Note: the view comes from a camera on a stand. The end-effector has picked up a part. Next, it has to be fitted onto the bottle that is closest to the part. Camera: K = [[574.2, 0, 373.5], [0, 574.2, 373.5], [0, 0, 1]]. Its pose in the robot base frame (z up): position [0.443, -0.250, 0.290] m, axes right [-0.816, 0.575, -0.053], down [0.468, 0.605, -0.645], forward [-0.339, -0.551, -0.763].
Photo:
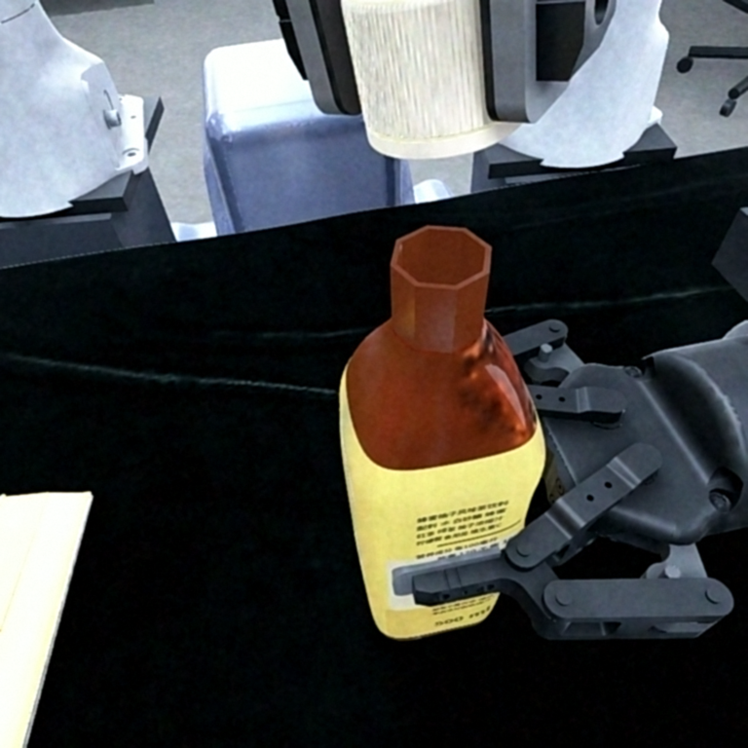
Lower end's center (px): (446, 126)
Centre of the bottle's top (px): (441, 255)
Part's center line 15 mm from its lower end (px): (436, 41)
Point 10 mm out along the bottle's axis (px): (442, 219)
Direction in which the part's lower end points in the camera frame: [0.20, 0.70, 0.69]
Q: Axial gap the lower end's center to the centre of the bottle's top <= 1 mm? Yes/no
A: No
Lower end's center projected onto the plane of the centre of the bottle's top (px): (440, 255)
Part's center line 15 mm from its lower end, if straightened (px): (449, 42)
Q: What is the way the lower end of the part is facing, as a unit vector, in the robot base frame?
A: [-0.07, 0.16, -0.98]
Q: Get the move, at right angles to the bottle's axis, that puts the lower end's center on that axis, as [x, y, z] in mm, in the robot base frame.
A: [-0.3, -0.1, 0.0]
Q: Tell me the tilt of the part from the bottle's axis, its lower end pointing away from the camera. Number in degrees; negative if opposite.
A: -5
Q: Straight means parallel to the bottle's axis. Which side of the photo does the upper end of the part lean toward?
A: The left.
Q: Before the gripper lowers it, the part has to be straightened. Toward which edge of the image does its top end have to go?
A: Right
